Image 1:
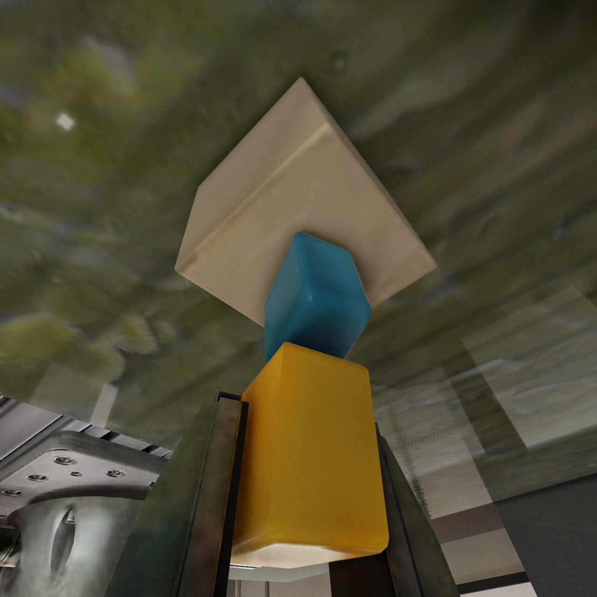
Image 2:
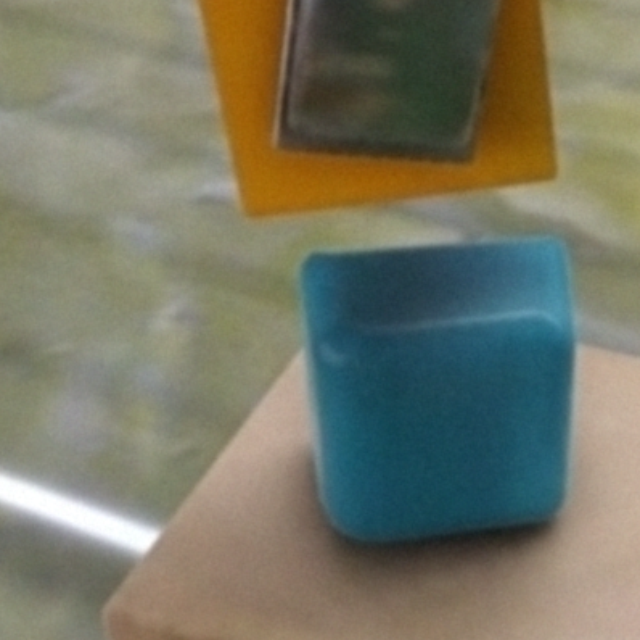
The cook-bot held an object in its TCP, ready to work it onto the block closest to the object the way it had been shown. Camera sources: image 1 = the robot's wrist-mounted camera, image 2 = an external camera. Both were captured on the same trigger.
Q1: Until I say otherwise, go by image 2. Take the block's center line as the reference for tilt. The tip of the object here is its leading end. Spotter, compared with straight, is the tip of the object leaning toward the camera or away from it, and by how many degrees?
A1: Toward the camera, 6°
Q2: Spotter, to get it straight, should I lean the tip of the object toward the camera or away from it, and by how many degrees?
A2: Away from the camera, 6°
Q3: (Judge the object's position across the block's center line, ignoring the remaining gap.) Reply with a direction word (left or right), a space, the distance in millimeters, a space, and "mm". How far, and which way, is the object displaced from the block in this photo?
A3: left 3.8 mm
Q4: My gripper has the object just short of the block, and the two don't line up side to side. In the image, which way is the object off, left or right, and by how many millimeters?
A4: Left, 3.8 mm
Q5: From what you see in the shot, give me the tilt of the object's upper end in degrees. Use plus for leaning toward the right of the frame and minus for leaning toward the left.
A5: -7°
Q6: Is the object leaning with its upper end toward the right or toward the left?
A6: Its upper end is leaning toward the left.
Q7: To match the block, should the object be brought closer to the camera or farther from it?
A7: Closer
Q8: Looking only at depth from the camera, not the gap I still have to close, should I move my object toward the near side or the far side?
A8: Toward the near side.
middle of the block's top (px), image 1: (320, 345)
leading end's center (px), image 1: (291, 385)
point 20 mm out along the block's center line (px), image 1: (334, 418)
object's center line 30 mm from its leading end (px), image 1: (281, 547)
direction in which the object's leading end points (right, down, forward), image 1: [0.04, -0.72, 0.69]
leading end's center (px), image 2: (404, 165)
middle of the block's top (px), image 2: (441, 285)
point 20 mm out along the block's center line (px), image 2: (439, 128)
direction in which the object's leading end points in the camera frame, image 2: [0.10, 0.91, 0.40]
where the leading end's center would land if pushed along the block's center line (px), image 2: (407, 246)
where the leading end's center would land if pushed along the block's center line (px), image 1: (287, 348)
